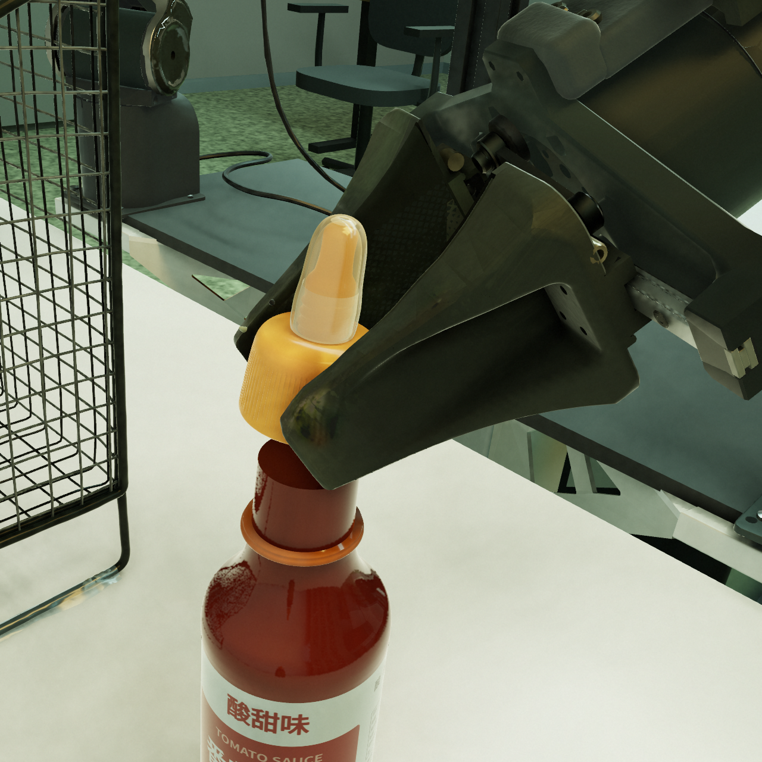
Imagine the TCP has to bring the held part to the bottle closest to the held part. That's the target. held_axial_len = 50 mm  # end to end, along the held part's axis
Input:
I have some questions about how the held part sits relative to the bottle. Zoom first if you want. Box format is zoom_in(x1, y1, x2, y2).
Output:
zoom_in(70, 30, 540, 500)
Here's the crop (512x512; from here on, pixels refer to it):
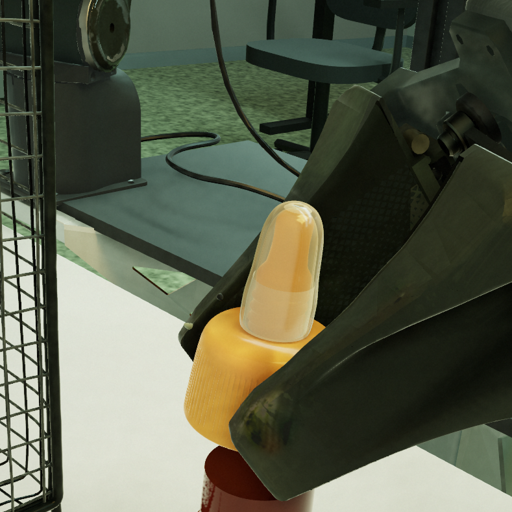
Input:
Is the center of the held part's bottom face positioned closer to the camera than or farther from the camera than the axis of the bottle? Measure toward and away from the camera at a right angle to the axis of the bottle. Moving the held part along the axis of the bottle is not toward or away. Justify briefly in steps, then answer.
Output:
Leading end at [256, 418], bottle at [261, 466]
Gap along the axis ≈ 6.9 mm
Pushed straight on, it lands at [254, 444]
Its miss has a component of 22.1 px farther from the camera
Scale that way ≈ 2.49 px/mm
Offset = 22.1 / 2.49 = 8.9 mm
=> Farther
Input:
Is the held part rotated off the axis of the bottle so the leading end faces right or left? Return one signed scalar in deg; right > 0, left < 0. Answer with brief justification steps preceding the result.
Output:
Leading end at [256, 418]
30 mm back along its center line: [280, 295]
If it were straight, that would be at [264, 294]
The difference has a component of 16.2 px right
At about 4.83 px/mm, that's 16.2 / 4.83 = 3.4 mm
Its tail end leans asin(3.4 / 30) = 7° that way, so its leading end points left
=> -7
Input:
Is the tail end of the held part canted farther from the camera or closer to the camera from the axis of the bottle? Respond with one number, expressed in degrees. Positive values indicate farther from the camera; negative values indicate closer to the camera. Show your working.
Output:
If it were straight, the held part would be seen about 59° from end-on
It's seen about 61° from end-on
Its tail end leans 61 - 59 = 2° farther from the camera, so its leading end points closer to the camera
=> 2
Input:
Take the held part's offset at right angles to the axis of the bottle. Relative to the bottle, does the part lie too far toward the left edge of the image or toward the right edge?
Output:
It lies too far toward the left edge.
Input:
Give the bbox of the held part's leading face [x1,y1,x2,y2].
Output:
[183, 382, 327, 458]
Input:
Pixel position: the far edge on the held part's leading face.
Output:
[258, 384]
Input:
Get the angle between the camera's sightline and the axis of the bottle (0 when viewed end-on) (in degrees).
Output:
56
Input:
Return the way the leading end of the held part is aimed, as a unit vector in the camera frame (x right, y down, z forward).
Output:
[-0.21, 0.87, 0.44]
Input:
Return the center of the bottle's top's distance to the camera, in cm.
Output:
20.2 cm
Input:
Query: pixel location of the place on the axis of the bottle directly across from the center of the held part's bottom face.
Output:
[262, 439]
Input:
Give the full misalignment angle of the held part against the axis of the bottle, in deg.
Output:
7
